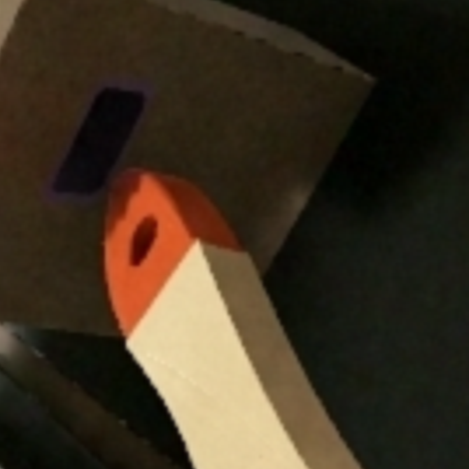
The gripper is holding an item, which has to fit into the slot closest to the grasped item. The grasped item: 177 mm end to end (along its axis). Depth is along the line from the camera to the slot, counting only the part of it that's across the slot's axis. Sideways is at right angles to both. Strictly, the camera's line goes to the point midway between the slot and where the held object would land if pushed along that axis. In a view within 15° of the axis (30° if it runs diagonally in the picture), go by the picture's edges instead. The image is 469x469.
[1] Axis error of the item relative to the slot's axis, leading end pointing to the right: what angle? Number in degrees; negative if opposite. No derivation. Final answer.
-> 11
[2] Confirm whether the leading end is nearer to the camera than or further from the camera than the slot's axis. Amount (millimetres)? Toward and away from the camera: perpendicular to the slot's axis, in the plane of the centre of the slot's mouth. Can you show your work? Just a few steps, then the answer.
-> Leading end at [132, 182], slot at [99, 143]
Gap along the axis ≈ 11.3 mm
Pushed straight in, it lands at [104, 152]
Its miss has a component of 9.4 px further from the camera
Scale that way ≈ 3.84 px/mm
Offset = 9.4 / 3.84 = 2.4 mm
Answer: Further, 2.4 mm
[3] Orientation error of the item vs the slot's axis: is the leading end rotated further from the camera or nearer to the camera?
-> Further
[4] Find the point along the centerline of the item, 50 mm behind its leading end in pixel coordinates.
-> [217, 369]
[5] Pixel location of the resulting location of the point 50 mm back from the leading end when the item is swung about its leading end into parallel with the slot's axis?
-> [307, 364]
